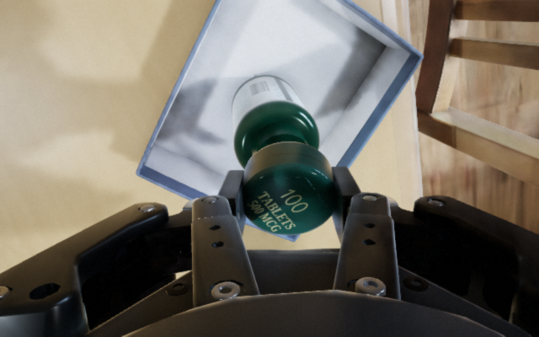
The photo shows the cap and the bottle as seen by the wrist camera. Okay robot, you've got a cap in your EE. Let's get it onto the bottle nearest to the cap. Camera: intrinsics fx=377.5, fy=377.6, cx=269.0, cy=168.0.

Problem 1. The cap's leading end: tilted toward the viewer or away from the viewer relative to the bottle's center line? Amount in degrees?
Toward, 10.8°
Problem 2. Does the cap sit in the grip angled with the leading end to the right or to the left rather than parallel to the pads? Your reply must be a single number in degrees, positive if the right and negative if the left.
-0.4
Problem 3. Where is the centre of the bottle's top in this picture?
(283, 162)
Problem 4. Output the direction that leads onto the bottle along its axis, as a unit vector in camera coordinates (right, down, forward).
[-0.10, -0.42, 0.90]
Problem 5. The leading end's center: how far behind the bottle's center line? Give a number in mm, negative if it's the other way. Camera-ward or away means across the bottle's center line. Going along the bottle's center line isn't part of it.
-6
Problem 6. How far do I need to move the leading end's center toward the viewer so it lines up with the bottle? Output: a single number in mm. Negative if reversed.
-6
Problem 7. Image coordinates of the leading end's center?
(287, 177)
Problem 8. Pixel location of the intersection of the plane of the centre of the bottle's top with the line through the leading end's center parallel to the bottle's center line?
(279, 152)
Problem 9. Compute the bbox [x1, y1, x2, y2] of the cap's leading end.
[243, 140, 332, 208]
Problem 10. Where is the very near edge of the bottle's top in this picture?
(274, 135)
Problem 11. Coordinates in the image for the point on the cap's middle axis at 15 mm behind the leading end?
(288, 200)
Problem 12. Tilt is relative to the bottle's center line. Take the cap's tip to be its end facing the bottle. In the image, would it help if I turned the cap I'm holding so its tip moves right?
No
